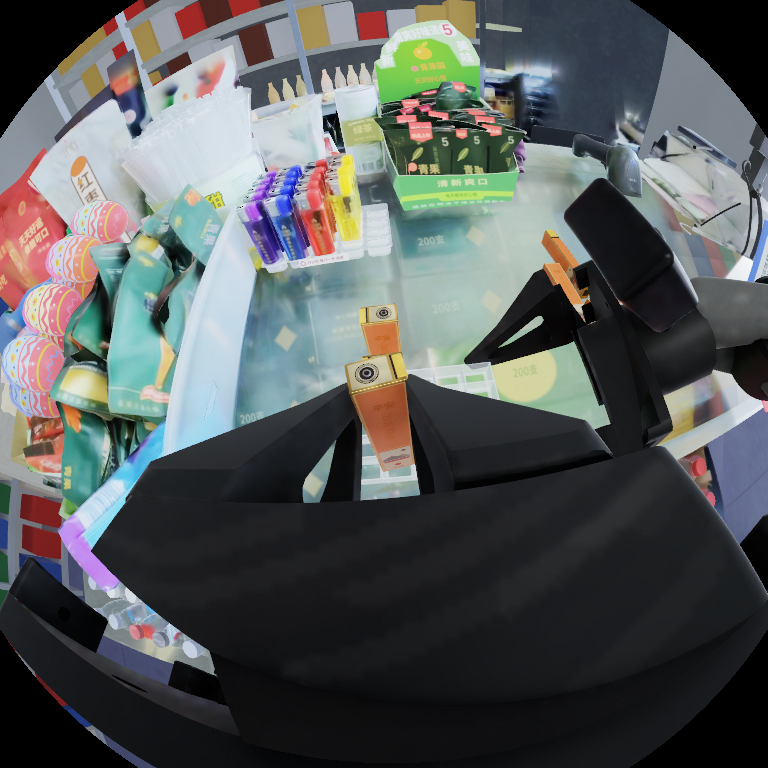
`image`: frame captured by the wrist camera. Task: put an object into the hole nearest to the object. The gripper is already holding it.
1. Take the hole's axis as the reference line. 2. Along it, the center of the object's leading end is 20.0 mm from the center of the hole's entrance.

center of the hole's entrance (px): (398, 465)
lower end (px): (396, 458)
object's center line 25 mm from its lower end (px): (392, 441)
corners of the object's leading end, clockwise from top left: (378, 453), (410, 444), (415, 464), (382, 472)
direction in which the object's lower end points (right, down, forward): [0.12, 0.53, 0.84]
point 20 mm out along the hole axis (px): (396, 457)
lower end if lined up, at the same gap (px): (396, 457)
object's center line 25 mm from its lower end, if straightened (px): (393, 445)
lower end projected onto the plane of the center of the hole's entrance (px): (398, 466)

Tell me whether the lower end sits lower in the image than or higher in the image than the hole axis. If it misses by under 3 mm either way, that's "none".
none

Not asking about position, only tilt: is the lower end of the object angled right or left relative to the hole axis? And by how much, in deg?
1° right

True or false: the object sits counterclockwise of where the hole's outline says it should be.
True.

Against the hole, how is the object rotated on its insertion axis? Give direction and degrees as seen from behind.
Anticlockwise 9°

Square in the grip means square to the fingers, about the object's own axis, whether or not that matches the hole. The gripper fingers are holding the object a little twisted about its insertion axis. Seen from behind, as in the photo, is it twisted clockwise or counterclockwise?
Counterclockwise

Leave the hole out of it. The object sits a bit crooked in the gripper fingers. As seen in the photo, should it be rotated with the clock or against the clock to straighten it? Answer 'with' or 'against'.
with

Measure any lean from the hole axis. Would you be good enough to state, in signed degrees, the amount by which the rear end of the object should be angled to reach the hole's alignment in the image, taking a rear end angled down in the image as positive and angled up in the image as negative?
+5°
